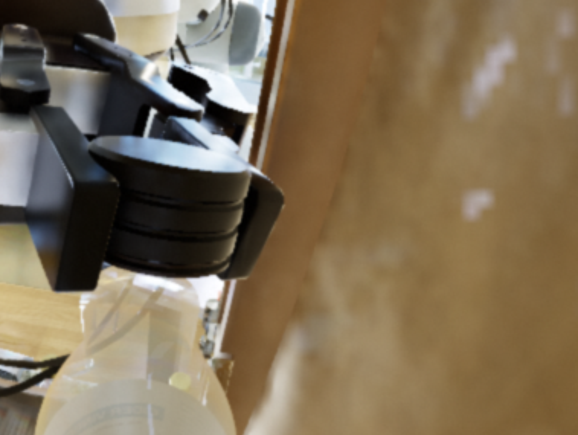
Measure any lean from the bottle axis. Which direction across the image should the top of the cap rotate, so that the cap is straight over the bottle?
Left

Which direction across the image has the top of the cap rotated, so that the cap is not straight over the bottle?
Right

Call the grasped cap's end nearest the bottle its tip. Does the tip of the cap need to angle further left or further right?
Further right

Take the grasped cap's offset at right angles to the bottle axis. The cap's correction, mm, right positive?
-2.1 mm

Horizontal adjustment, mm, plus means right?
-2.1 mm

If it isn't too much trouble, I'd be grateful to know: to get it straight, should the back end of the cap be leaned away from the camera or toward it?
Toward

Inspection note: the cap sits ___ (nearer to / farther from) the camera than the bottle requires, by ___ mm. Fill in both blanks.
Farther from, 1.0 mm

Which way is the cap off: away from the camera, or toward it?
away

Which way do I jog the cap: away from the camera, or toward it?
toward
